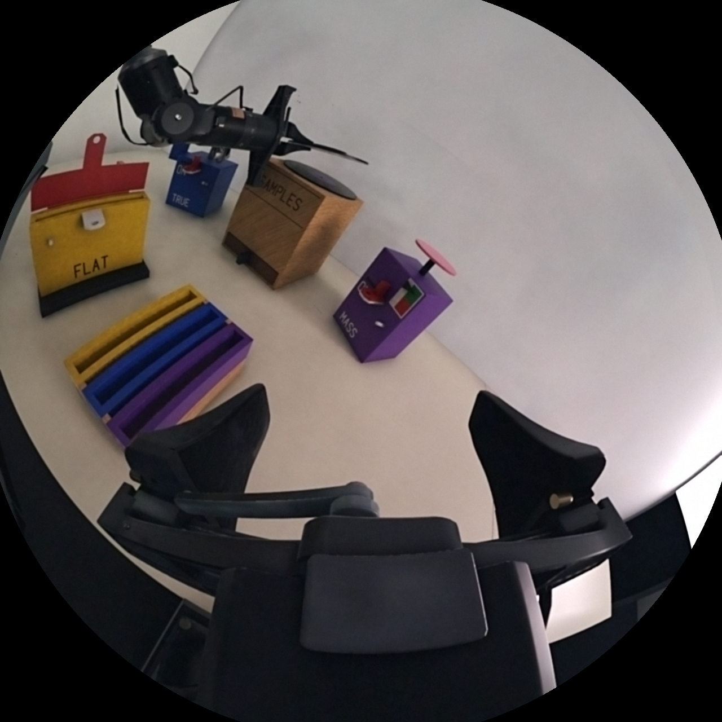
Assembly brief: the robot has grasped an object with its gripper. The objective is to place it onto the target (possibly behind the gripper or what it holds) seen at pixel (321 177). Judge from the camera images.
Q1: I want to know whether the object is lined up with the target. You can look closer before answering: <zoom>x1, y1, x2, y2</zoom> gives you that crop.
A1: <zoom>250, 110, 400, 260</zoom>
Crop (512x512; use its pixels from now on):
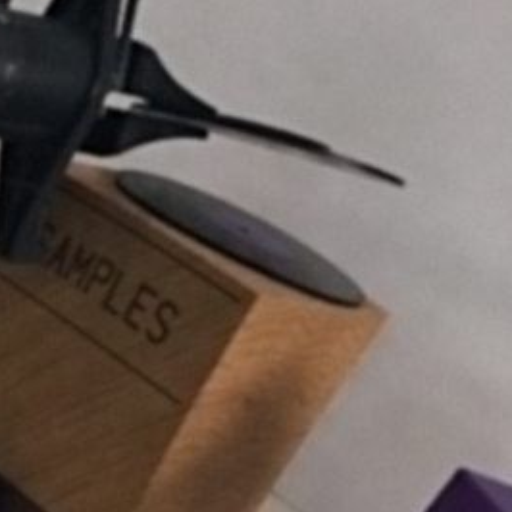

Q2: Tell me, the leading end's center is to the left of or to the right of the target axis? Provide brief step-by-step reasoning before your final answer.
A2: Leading end at x=267, y=144, target at x=244, y=230
Gap along the axis ≈ 46.2 mm
Pushed straight on, it lands at x=222, y=214
Its miss has a component of 27.0 px left
Scale that way ≈ 1.84 px/mm
Offset = 27.0 / 1.84 = 14.7 mm
Answer: Left

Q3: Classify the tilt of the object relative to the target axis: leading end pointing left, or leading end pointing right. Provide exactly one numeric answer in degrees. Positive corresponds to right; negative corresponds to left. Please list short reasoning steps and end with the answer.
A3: Leading end at x=267, y=144
10 mm back along its center line: x=274, y=128
If it were straight, that would be at x=278, y=129
The difference has a component of 3.9 px left
At about 1.87 px/mm, that's 3.9 / 1.87 = 2.1 mm
Its rear end leans asin(2.1 / 10) = 12° that way, so its leading end points right
Answer: 12

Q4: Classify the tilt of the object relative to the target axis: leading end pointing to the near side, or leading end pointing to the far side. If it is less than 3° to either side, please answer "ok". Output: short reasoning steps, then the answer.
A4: If it were straight, the object would be seen about 87° from end-on
It's seen about 92° from end-on
Its rear end leans 92 - 87 = 5° to the far side, so its leading end points to the near side
Answer: Near side

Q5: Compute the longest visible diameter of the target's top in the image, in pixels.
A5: 280 px

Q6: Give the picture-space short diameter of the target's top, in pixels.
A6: 43 px

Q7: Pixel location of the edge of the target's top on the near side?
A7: x=233, y=252

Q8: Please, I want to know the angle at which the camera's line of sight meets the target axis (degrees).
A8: 81°

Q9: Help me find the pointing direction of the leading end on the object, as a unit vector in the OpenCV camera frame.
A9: [-0.36, 0.70, 0.62]
